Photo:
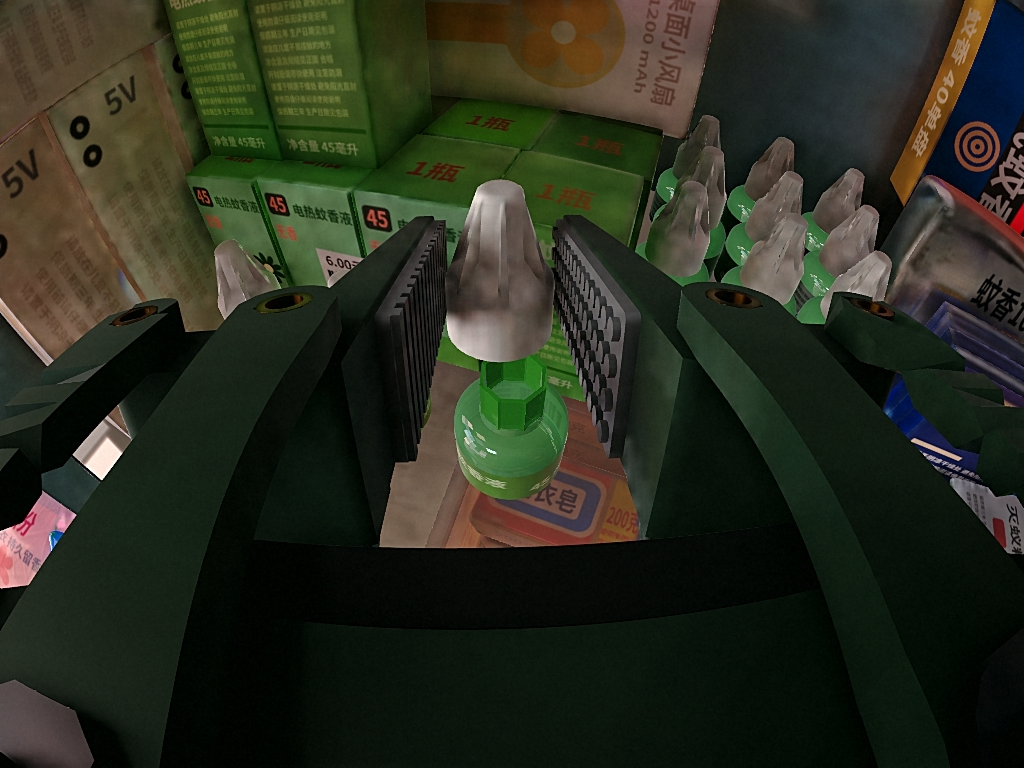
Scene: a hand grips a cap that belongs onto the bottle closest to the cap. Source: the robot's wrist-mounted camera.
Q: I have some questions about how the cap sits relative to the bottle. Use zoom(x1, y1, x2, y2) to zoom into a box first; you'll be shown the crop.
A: zoom(330, 220, 650, 540)
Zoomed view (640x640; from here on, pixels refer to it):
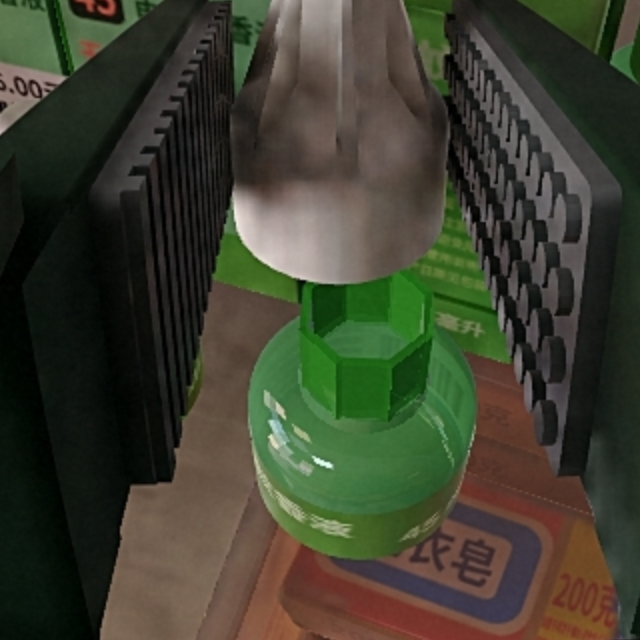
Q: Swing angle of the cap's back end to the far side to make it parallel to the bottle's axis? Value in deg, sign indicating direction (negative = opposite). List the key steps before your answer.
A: Bottom at (339, 210)
30 mm back along its center line: (339, 8)
If it were straight, that would be at (341, 25)
The difference has a component of 18.2 px to the far side
At about 5.52 px/mm, that's 18.2 / 5.52 = 3.3 mm
Its back end leans asin(3.3 / 30) = 6° that way, so its bottom points to the near side
=> -6
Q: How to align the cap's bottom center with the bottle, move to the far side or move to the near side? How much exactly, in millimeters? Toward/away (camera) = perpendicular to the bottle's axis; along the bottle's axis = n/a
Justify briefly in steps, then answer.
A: Bottom at (339, 210), bottle at (367, 310)
Gap along the axis ≈ 25.8 mm
Pushed straight on, it lands at (338, 324)
Its miss has a component of 15.1 px to the near side
Scale that way ≈ 5.41 px/mm
Offset = 15.1 / 5.41 = 2.8 mm
=> far side, 2.8 mm
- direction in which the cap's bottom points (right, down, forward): [-0.02, 0.66, 0.75]
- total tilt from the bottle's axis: 6°
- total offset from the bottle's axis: 5.1 mm
